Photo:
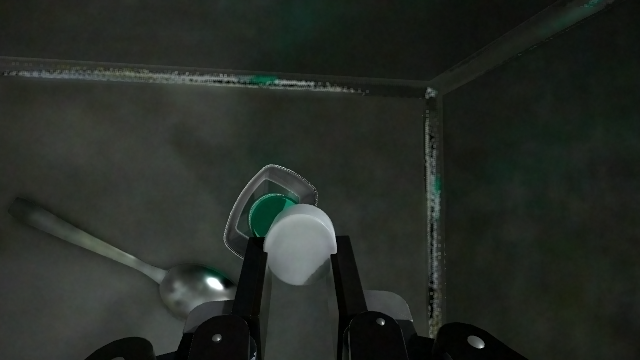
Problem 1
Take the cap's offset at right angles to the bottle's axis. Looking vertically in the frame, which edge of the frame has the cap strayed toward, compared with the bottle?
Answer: The bottom edge
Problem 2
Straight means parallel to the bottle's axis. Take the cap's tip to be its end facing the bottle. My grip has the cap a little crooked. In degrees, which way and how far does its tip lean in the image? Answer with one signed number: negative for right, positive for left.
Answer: -11°
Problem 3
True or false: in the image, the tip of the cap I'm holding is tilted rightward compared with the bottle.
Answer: True
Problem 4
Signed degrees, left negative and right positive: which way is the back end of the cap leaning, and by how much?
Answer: -11°
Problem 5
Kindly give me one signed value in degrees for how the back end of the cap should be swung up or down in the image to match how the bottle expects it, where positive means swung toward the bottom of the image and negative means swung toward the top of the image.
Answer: -8°
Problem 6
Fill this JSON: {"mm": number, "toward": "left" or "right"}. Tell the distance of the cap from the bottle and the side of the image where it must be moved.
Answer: {"mm": 8.1, "toward": "left"}
